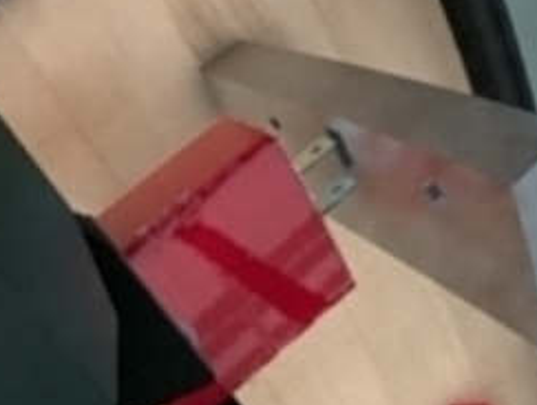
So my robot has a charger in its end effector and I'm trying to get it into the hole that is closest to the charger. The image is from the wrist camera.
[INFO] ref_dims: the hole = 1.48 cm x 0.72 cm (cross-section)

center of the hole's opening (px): [342, 152]
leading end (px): [340, 161]
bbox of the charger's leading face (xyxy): [321, 136, 358, 186]
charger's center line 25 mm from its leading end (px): [264, 225]
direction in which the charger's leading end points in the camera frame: [0.76, -0.63, 0.14]
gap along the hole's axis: 3.0 mm
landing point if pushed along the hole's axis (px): [349, 154]

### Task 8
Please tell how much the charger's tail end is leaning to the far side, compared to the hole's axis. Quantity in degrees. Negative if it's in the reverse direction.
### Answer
-2

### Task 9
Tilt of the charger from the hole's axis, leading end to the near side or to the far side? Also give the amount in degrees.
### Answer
far side, 2°

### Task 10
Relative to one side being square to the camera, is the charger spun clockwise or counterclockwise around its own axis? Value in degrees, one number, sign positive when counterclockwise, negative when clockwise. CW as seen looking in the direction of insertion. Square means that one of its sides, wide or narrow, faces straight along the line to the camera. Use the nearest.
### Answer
-33

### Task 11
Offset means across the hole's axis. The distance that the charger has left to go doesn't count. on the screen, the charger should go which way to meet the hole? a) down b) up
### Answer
b

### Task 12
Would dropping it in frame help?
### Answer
No
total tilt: 2°
